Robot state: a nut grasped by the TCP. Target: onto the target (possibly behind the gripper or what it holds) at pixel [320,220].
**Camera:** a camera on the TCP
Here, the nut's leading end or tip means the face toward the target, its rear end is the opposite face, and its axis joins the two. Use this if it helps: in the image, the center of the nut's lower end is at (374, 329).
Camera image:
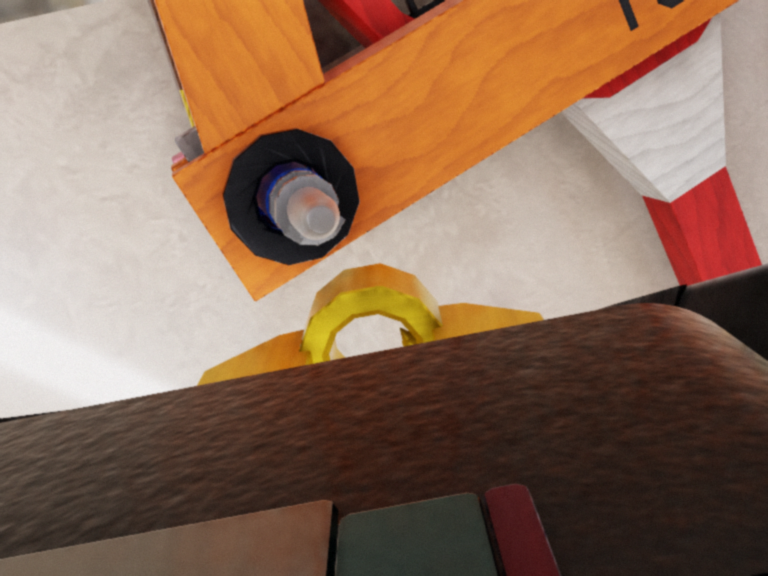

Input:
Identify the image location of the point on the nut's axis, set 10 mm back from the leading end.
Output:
(374, 350)

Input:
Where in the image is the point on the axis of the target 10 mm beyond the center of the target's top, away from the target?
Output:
(334, 231)

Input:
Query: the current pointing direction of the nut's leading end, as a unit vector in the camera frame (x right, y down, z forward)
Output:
[-0.01, -0.27, 0.96]

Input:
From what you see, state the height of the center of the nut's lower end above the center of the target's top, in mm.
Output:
9 mm

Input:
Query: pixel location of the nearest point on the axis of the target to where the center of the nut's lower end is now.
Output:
(332, 229)

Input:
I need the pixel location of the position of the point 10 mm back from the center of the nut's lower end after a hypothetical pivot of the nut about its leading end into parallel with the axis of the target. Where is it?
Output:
(392, 348)

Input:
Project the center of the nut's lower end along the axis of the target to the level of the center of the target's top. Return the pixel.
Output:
(361, 314)

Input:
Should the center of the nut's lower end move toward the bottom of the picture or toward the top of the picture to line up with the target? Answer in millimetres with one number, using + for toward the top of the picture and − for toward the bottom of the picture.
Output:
17

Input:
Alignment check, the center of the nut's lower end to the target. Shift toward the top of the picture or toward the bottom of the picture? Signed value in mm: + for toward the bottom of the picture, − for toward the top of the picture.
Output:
-17

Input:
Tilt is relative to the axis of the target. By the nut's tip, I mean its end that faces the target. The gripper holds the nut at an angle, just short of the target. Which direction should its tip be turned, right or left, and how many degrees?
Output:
Left, 16 degrees

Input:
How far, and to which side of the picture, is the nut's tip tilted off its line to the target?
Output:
16° to the right
